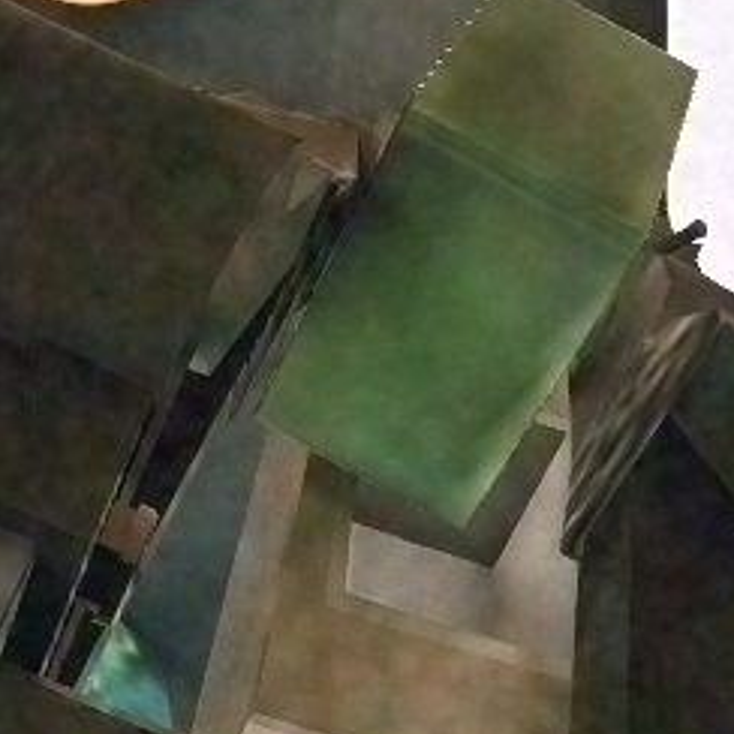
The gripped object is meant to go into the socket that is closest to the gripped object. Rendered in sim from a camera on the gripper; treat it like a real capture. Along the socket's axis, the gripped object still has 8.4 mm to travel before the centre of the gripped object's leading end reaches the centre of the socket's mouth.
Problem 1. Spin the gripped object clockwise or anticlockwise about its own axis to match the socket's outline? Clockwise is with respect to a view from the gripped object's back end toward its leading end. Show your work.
Across its leading end, its midline runs from (317, 322) to (504, 424)
Matched to the socket, that would run from (311, 333) to (507, 411)
So it's rolled about 11° clockwise
=> anticlockwise
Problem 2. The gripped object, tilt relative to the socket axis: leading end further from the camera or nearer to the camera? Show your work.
If it were straight, the gripped object would be seen about 58° from end-on
It's seen about 52° from end-on
Its back end leans 58 - 52 = 6° nearer to the camera, so its leading end points further from the camera
=> further
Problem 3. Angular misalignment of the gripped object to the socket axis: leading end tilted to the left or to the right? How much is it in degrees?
left, 4°
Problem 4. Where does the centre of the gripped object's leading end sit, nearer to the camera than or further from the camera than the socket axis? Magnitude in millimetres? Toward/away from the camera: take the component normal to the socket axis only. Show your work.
Leading end at (410, 373), socket at (469, 503)
Gap along the axis ≈ 8.4 mm
Pushed straight in, it lands at (381, 435)
Its miss has a component of 23.6 px further from the camera
Scale that way ≈ 5.46 px/mm
Offset = 23.6 / 5.46 = 4.3 mm
=> further, 4.3 mm
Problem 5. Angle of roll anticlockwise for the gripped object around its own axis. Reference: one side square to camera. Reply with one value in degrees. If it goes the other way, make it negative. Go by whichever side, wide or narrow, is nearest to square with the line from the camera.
1
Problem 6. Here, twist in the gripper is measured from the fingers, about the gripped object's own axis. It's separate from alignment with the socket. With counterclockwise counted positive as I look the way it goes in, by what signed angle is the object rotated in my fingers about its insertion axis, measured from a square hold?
-9°
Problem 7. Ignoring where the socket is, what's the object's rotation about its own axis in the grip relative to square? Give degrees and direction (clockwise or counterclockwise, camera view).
9° clockwise
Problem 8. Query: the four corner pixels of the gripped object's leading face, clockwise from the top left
(373, 237), (542, 330), (457, 538), (248, 424)
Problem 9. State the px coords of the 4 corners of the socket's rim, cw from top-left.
(376, 365), (570, 433), (583, 665), (340, 590)
